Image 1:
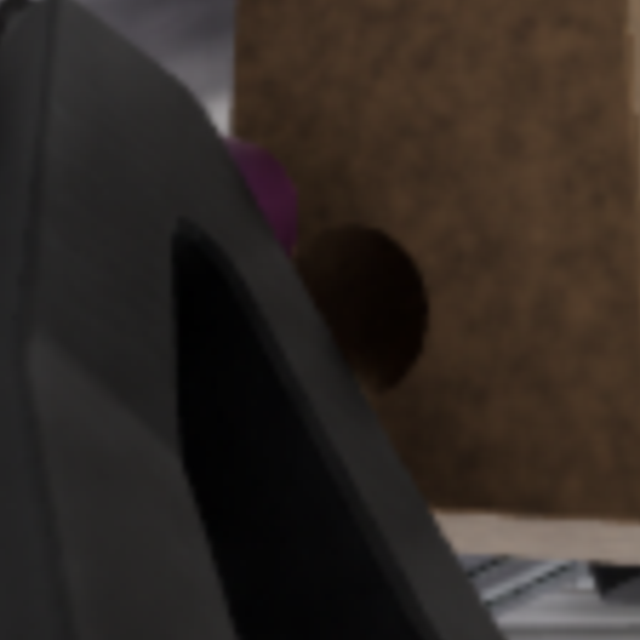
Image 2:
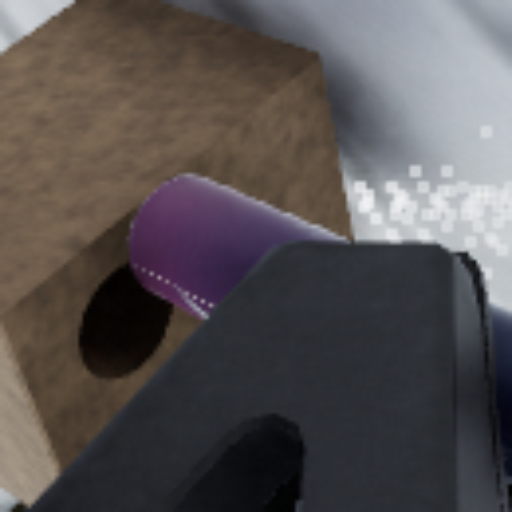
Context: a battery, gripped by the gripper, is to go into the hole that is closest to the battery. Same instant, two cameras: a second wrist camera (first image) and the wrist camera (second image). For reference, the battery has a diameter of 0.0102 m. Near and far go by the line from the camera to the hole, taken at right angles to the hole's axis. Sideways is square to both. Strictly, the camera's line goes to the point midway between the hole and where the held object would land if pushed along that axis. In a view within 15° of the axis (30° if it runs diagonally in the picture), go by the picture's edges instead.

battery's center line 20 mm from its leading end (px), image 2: [344, 315]

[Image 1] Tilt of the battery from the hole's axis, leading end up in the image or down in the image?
up

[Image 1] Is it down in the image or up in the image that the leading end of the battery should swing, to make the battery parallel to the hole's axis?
down
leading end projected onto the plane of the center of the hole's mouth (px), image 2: [150, 221]
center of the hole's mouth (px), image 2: [127, 320]
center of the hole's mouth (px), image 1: [349, 311]

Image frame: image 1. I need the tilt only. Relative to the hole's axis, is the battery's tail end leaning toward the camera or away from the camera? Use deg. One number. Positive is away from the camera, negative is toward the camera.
2.5
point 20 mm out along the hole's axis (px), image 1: [221, 244]
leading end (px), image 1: [238, 222]
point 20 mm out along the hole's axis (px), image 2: [307, 414]
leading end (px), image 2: [173, 232]
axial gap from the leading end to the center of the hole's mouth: 2.7 mm

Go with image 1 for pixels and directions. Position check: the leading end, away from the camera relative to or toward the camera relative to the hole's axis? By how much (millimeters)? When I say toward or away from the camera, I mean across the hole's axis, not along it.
8.6 mm away

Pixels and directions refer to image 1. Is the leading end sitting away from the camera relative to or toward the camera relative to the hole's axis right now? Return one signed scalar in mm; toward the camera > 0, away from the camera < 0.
-8.6
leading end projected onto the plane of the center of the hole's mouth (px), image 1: [254, 231]
